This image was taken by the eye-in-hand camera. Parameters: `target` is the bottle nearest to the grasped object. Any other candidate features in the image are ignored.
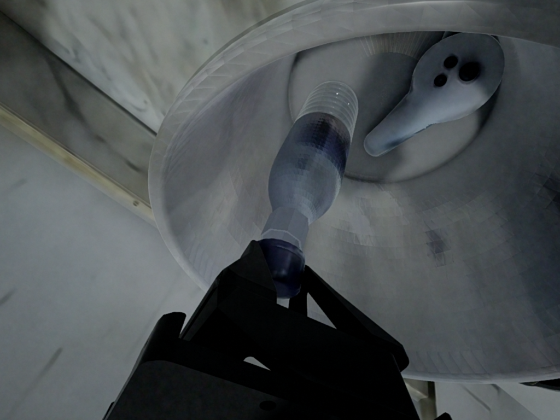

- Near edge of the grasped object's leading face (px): (284, 238)
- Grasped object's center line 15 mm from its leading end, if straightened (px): (271, 272)
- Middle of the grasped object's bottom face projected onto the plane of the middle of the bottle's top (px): (283, 239)
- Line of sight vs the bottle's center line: 54°
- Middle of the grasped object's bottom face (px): (278, 252)
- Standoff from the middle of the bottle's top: 11 mm
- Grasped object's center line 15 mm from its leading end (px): (273, 273)
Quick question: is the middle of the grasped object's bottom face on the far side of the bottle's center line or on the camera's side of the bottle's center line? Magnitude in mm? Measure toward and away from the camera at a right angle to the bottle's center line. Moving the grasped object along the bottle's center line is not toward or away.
Camera's side, 6 mm
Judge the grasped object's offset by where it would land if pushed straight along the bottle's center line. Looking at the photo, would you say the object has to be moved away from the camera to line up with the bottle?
Yes
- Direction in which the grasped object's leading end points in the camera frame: [0.22, -0.75, 0.62]
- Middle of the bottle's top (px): (281, 243)
